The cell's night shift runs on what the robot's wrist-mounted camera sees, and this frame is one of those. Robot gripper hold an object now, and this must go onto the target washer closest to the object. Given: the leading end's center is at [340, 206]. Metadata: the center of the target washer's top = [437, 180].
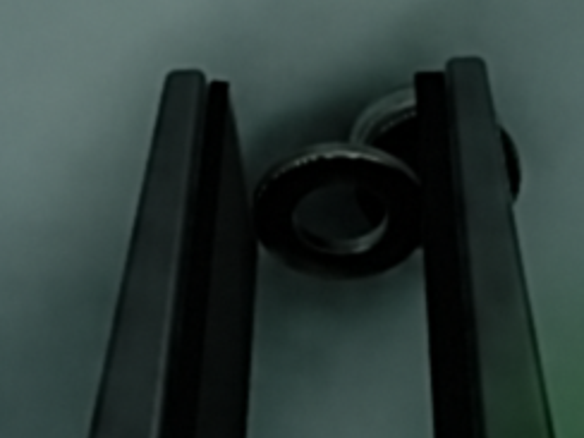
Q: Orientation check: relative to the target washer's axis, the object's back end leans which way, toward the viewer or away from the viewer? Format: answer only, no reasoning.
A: Away

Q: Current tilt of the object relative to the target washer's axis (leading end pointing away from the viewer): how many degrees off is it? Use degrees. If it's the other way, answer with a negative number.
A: -11.4

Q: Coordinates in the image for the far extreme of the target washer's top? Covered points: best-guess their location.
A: [439, 253]

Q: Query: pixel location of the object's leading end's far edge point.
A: [344, 267]

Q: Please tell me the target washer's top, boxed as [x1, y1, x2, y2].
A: [352, 105, 522, 252]

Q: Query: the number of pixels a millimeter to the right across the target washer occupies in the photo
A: 8.6

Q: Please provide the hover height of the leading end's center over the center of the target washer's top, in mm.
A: 4.5 mm

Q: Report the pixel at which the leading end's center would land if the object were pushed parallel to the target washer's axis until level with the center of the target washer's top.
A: [340, 181]

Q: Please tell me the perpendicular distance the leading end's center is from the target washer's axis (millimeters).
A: 11.2 mm
